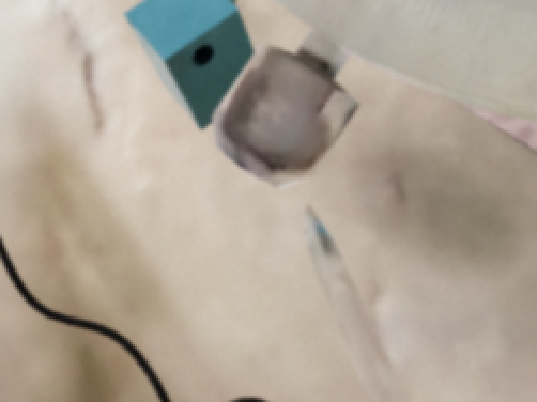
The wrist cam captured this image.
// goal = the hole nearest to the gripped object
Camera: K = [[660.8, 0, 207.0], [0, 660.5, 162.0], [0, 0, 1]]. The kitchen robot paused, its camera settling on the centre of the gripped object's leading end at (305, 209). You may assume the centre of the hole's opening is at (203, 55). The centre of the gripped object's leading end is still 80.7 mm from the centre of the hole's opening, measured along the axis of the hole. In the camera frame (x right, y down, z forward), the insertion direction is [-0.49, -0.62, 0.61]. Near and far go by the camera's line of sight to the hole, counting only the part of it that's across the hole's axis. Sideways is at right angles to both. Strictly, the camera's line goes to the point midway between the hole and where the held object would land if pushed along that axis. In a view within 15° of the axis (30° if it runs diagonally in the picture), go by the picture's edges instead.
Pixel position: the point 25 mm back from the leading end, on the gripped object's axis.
(327, 261)

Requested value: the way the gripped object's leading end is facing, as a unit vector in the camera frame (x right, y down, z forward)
[-0.14, -0.54, 0.83]

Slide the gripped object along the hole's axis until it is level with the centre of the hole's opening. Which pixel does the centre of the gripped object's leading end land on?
(187, 75)

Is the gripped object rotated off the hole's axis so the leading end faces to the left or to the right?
Right

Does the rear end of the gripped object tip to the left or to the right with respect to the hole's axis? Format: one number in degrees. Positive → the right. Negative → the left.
-11.0

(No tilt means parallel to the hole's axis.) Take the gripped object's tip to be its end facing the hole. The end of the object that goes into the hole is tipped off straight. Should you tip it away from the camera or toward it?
toward

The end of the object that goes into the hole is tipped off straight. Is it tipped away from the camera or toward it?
away
